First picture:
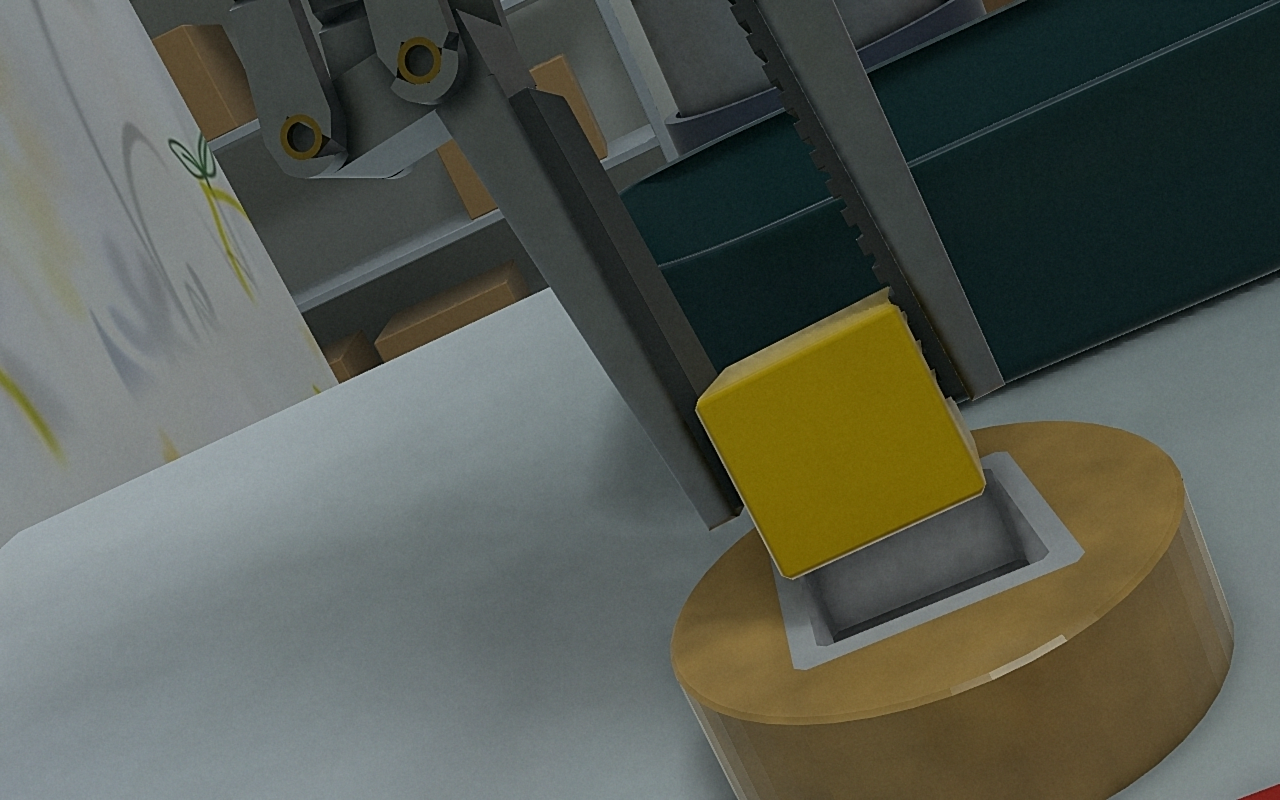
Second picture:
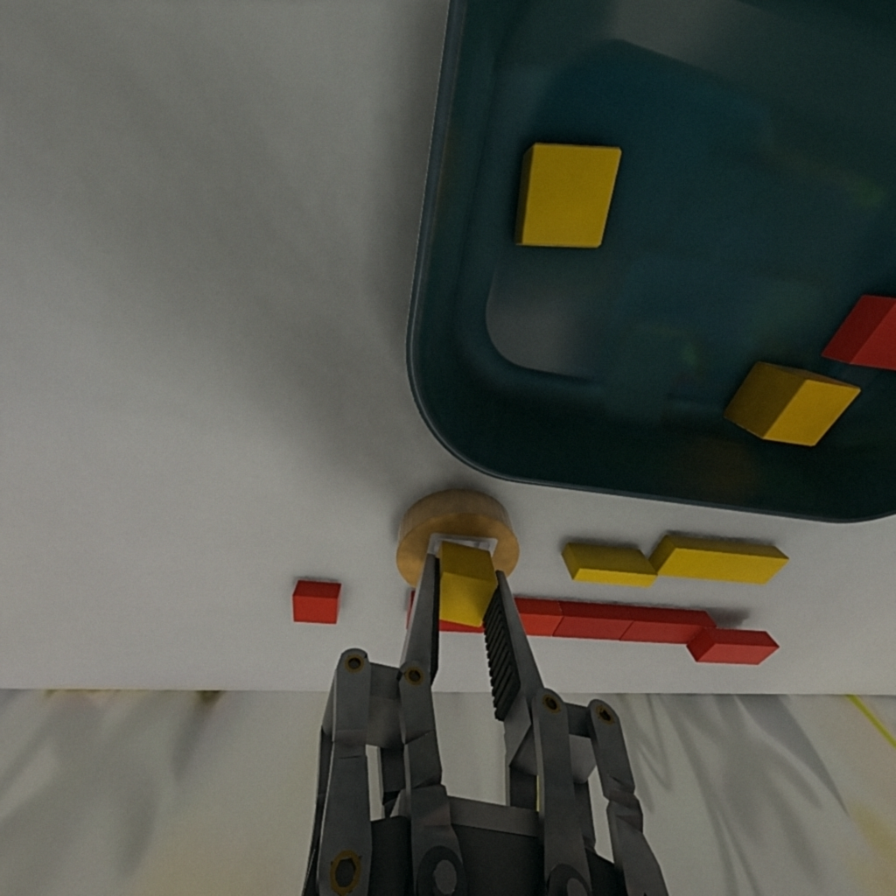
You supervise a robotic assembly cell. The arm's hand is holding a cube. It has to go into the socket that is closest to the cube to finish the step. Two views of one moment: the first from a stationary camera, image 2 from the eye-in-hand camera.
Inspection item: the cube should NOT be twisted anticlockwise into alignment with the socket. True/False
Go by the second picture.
False

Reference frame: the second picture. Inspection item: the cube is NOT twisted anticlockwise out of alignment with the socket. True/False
True

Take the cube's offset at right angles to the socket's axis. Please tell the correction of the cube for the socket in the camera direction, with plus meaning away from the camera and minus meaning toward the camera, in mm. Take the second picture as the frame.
+2 mm

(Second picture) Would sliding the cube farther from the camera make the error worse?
No

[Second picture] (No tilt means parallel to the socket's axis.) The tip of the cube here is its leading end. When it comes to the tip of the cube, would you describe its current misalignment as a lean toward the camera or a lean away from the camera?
Away
